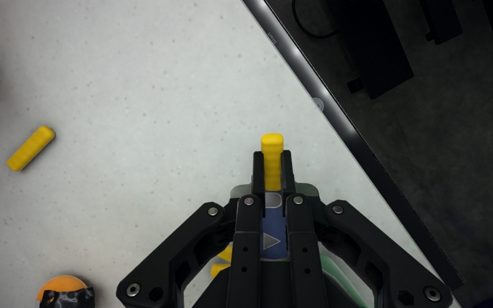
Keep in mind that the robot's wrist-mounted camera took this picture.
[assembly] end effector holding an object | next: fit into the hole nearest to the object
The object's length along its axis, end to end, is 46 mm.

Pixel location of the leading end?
x=272, y=188
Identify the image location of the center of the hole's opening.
x=268, y=199
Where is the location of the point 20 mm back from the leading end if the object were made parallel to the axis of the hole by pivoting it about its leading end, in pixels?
x=273, y=166
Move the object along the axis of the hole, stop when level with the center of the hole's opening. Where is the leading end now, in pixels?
x=272, y=197
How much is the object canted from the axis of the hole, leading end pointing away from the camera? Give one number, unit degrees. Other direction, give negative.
0
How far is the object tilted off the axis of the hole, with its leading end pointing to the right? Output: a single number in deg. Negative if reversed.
1
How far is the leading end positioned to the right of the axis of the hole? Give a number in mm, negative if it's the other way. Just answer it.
2.9
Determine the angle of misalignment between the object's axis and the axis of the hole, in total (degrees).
1°
